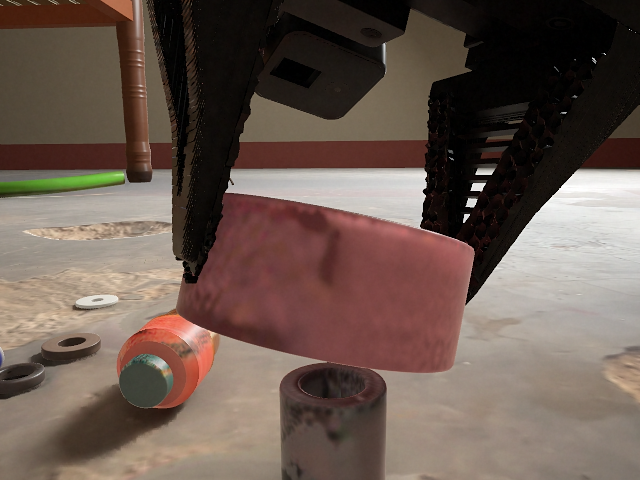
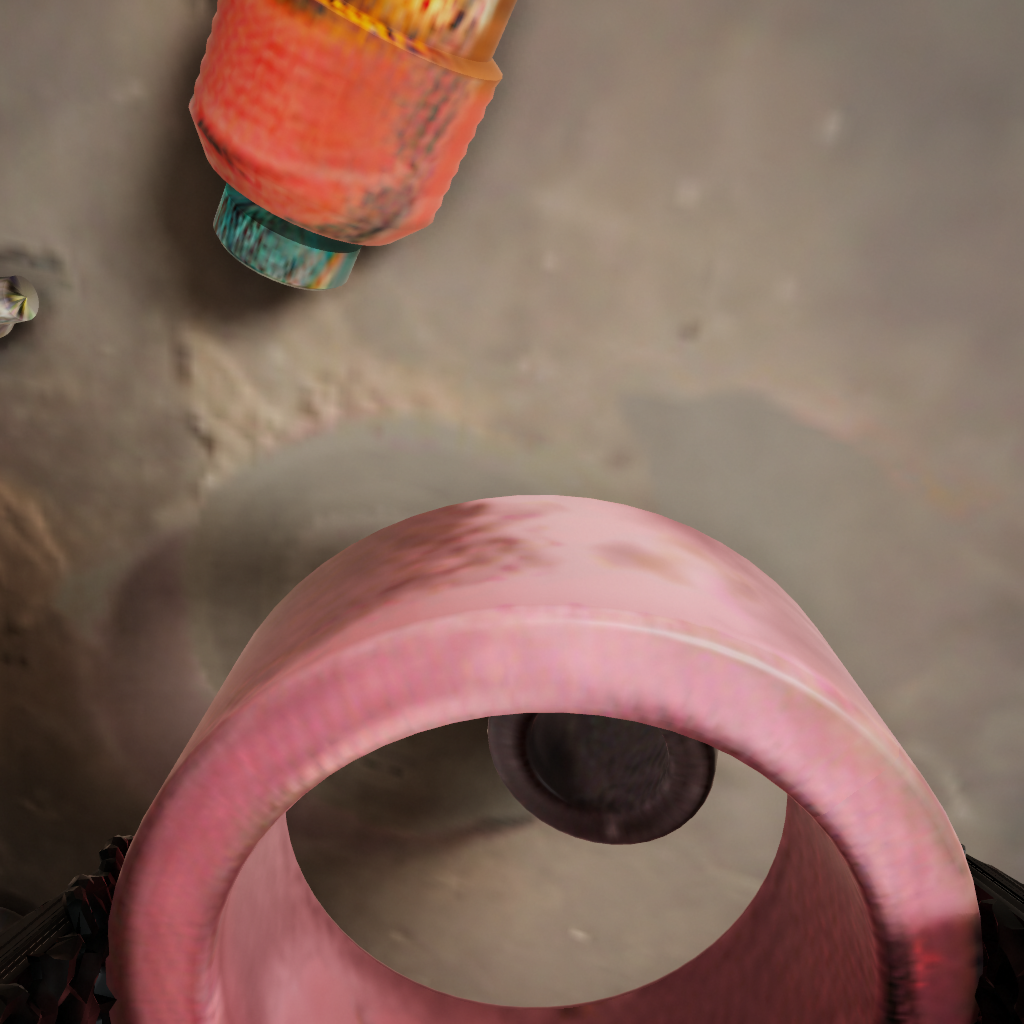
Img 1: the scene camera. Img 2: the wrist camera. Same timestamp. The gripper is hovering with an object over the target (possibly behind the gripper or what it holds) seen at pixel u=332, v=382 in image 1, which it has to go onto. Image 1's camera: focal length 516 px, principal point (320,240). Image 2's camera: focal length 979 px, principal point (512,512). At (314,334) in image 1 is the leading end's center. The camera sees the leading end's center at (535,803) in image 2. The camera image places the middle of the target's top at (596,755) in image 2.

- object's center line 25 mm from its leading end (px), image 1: (333,239)
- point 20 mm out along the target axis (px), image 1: (332,307)
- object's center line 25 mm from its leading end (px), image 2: (542,979)
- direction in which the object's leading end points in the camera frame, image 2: [0.00, -0.30, 0.95]
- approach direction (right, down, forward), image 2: [0.27, -0.39, 0.88]
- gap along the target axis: 12.6 mm
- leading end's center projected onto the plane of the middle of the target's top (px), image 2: (562,733)
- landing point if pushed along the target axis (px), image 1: (314,381)
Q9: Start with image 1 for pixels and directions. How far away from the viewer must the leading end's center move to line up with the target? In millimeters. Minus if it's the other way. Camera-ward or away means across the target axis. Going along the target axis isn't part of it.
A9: -0.4
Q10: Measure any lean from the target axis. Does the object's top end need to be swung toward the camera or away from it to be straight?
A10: The top end needs to be swung toward the camera.
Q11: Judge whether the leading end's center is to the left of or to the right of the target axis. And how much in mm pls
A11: left, 4.8 mm
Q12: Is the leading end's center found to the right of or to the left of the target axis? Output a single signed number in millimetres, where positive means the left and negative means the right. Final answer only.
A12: 4.8
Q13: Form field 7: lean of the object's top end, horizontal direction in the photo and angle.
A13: Right, 11.8°
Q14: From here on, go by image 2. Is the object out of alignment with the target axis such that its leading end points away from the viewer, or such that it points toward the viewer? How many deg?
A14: away, 10.4°
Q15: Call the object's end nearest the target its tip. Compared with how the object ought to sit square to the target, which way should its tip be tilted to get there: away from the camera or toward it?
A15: Toward it
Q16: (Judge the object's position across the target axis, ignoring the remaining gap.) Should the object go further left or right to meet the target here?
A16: right
